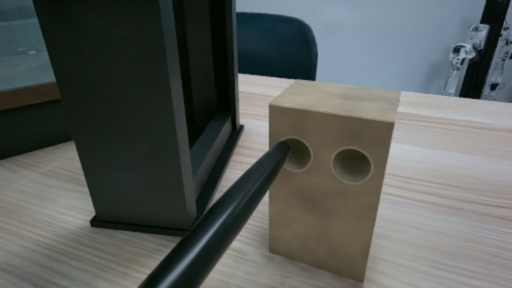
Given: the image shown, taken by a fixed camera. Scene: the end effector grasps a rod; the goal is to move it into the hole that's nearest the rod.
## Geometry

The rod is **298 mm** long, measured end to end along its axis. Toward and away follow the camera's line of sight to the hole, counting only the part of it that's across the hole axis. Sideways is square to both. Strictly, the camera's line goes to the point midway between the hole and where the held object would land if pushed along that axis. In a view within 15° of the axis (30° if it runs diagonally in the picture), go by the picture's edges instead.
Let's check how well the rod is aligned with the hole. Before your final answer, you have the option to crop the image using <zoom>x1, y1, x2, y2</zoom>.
<zoom>240, 80, 340, 180</zoom>
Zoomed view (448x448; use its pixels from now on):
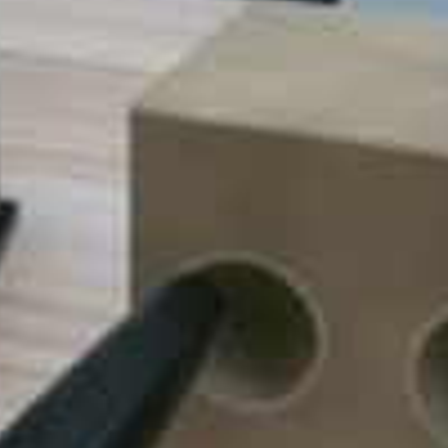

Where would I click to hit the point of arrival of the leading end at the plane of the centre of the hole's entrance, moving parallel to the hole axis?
(224, 271)

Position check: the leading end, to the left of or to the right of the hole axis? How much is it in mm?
5.0 mm left

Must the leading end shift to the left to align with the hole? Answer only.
No

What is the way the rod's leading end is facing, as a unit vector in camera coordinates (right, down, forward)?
[0.42, -0.42, 0.80]

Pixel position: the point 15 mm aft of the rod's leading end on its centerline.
(141, 374)

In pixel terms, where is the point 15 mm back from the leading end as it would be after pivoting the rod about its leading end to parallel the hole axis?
(141, 375)

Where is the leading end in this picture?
(202, 299)

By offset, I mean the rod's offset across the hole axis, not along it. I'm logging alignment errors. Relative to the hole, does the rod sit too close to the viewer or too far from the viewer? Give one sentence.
It sits too close to the viewer.

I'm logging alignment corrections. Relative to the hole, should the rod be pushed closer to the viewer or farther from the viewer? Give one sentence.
It should be pushed farther from the viewer.

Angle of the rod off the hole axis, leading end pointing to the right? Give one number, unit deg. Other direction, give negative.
0

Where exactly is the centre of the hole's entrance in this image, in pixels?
(241, 333)

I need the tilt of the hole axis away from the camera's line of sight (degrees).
34
